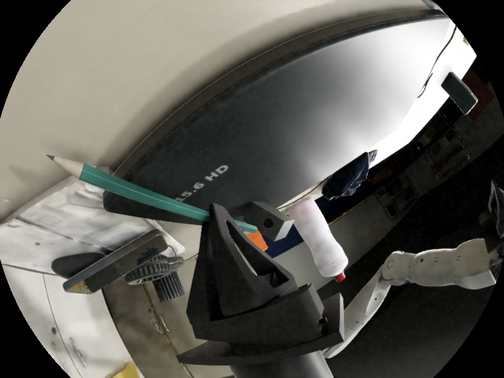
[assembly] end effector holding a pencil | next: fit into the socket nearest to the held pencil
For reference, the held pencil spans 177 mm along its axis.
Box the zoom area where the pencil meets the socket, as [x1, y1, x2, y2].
[230, 170, 330, 270]
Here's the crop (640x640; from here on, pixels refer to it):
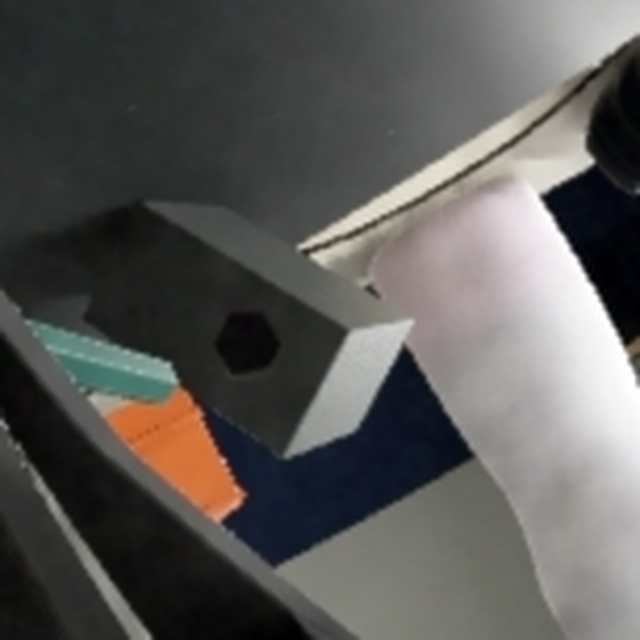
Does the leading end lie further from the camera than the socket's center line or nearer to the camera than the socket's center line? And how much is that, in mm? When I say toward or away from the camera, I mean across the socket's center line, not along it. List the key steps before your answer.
Leading end at [159, 383], socket at [246, 344]
Gap along the axis ≈ 23.6 mm
Pushed straight in, it lands at [226, 371]
Its miss has a component of 25.0 px further from the camera
Scale that way ≈ 5.01 px/mm
Offset = 25.0 / 5.01 = 5.0 mm
=> 5.0 mm further
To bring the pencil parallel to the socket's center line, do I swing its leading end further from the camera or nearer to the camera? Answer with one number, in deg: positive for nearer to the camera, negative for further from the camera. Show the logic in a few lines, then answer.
Leading end at [159, 383]
20 mm back along its center line: [99, 368]
If it were straight, that would be at [91, 396]
The difference has a component of 10.7 px nearer to the camera
At about 5.67 px/mm, that's 10.7 / 5.67 = 1.9 mm
Its back end leans asin(1.9 / 20) = 5° that way, so its leading end points further from the camera
=> 5
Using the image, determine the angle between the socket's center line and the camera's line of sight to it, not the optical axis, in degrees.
26
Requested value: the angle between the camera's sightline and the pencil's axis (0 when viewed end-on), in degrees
27
